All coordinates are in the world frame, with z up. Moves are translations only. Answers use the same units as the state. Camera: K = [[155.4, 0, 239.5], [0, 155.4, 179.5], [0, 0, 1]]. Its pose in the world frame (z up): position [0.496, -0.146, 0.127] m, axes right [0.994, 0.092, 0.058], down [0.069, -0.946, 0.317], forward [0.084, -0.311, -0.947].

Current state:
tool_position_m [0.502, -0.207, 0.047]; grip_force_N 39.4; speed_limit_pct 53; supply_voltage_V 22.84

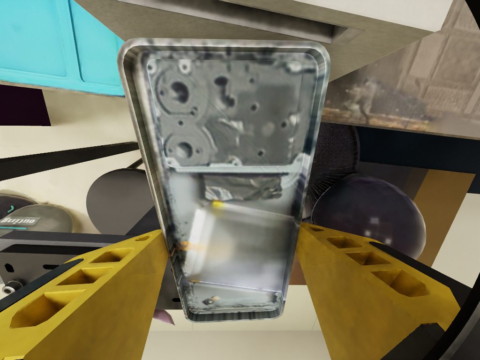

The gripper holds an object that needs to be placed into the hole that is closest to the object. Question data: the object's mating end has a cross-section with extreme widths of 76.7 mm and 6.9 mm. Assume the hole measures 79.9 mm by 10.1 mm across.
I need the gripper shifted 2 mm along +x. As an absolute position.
[0.504, -0.207, 0.047]
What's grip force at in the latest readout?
39.4 N
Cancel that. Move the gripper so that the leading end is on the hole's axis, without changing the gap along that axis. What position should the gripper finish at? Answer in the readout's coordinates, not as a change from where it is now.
[0.502, -0.207, 0.047]
